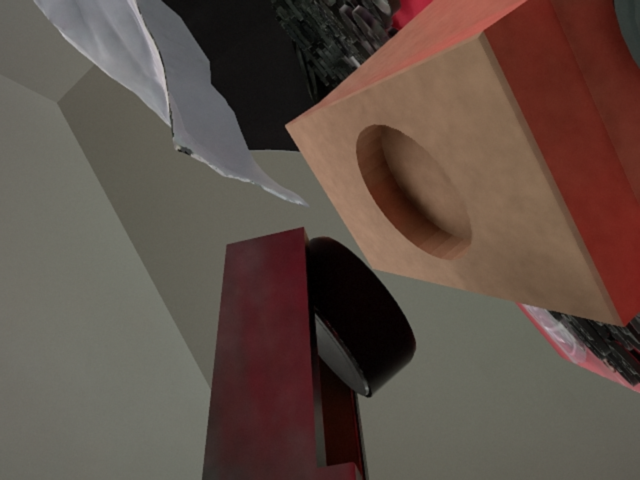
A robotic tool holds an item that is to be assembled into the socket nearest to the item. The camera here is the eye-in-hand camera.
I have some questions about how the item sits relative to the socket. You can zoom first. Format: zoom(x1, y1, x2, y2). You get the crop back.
zoom(260, 70, 640, 450)
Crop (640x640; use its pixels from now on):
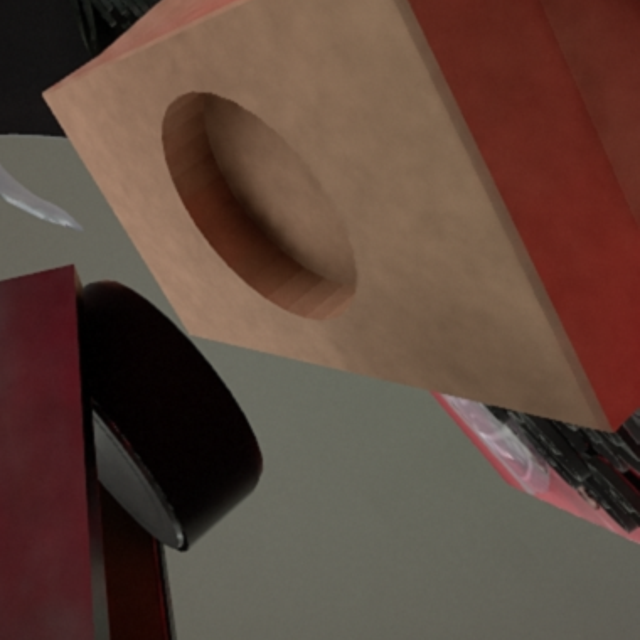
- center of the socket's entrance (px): (251, 211)
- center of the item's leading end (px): (174, 380)
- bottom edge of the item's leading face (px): (256, 483)
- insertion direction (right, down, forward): [0.77, -0.58, 0.27]
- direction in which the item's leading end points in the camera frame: [0.77, -0.58, 0.27]
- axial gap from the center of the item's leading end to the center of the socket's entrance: 23 mm
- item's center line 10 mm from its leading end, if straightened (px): (117, 427)
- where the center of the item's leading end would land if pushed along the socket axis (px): (294, 283)
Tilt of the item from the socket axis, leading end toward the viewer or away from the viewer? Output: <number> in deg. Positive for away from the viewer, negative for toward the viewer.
0
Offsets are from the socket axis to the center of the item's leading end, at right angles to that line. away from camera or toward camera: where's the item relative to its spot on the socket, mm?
away from camera, 4 mm
